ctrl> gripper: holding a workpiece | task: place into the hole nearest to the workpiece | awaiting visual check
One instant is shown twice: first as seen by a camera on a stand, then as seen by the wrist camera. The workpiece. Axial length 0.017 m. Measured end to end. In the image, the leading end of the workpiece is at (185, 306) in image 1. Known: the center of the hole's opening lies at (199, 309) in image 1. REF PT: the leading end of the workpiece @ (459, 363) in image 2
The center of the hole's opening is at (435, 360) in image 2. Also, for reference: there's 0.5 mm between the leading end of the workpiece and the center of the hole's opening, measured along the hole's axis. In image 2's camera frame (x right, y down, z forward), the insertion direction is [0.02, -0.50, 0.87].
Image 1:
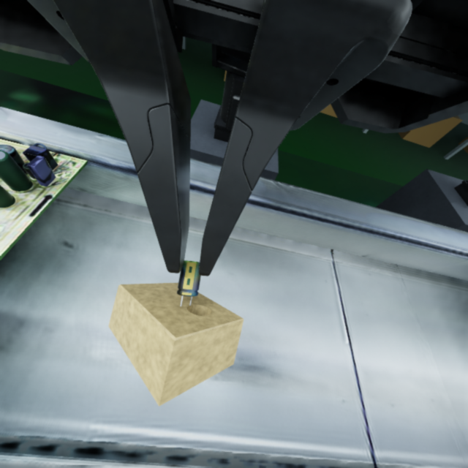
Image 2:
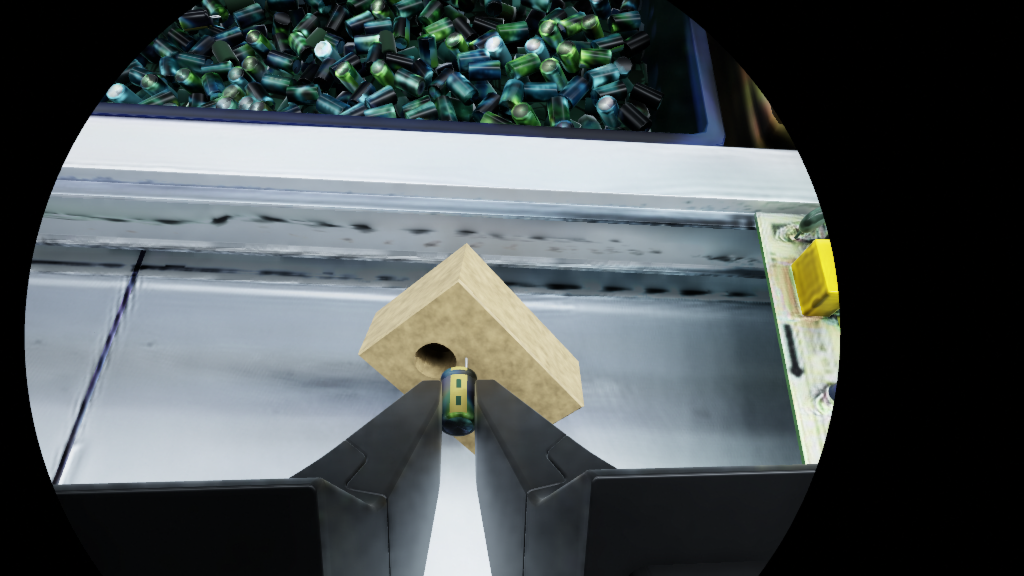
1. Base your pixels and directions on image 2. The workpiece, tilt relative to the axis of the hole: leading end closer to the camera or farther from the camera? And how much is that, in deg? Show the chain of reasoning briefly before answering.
If it were straight, the workpiece would be seen about 38° from end-on
It's seen about 49° from end-on
Its rear end leans 49 - 38 = 11° farther from the camera, so its leading end points closer to the camera
So: 11° closer
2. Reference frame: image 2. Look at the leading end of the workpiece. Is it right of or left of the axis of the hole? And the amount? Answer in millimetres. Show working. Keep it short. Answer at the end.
Leading end at (459, 363), hole at (435, 360)
Gap along the axis ≈ 0.5 mm
Pushed straight in, it lands at (459, 362)
Its miss has a component of 24.0 px right
Scale that way ≈ 4.3 px/mm
Offset = 24.0 / 4.3 = 5.6 mm
So: 5.6 mm right
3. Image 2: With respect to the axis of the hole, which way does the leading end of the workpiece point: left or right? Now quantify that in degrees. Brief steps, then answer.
Leading end at (459, 363)
10 mm back along its center line: (458, 397)
If it were straight, that would be at (454, 391)
The difference has a component of 5.6 px right
At about 4.58 px/mm, that's 5.6 / 4.58 = 1.2 mm
Its rear end leans asin(1.2 / 10) = 7° that way, so its leading end points left
So: 7° left
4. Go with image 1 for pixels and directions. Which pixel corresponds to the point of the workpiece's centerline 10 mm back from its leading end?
(189, 279)
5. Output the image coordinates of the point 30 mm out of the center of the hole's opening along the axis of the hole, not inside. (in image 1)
(217, 235)
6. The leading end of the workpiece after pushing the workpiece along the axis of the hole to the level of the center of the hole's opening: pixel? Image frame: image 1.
(185, 307)
